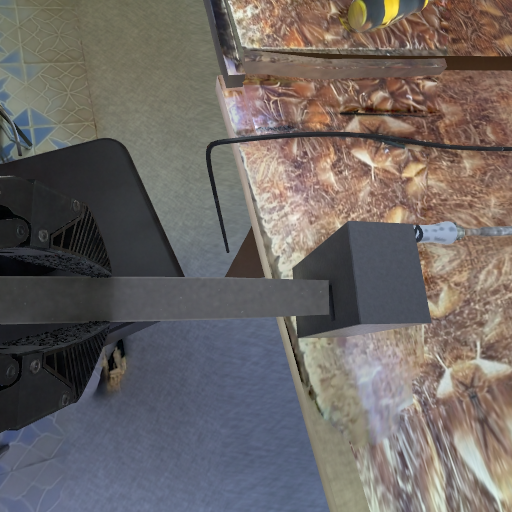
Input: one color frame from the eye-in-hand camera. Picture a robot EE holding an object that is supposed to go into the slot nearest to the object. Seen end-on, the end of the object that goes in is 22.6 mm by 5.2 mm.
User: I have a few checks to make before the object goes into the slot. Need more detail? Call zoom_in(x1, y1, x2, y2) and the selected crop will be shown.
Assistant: zoom_in(180, 200, 340, 360)
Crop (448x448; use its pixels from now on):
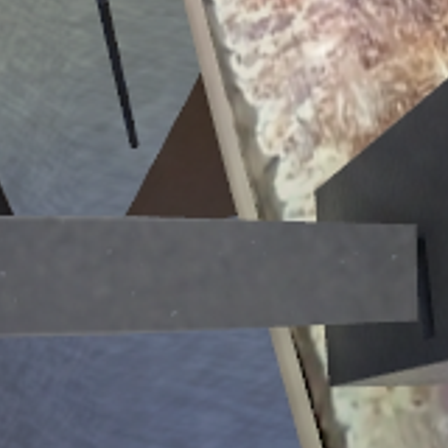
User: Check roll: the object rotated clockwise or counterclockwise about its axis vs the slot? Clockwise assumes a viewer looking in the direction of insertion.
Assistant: Clockwise
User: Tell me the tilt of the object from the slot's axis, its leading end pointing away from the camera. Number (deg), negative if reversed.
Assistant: 0
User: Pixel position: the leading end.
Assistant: (412, 272)
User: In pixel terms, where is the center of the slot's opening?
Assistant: (424, 286)
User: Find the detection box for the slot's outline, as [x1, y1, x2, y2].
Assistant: [413, 232, 435, 340]
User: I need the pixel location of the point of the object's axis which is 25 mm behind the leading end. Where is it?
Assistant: (307, 273)
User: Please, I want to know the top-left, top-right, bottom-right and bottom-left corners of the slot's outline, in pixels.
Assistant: (413, 238), (424, 232), (435, 337), (423, 340)
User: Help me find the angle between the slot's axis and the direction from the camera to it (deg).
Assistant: 65
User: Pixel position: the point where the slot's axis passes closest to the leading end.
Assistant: (411, 286)
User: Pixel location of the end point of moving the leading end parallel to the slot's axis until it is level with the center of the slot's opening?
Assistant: (424, 272)
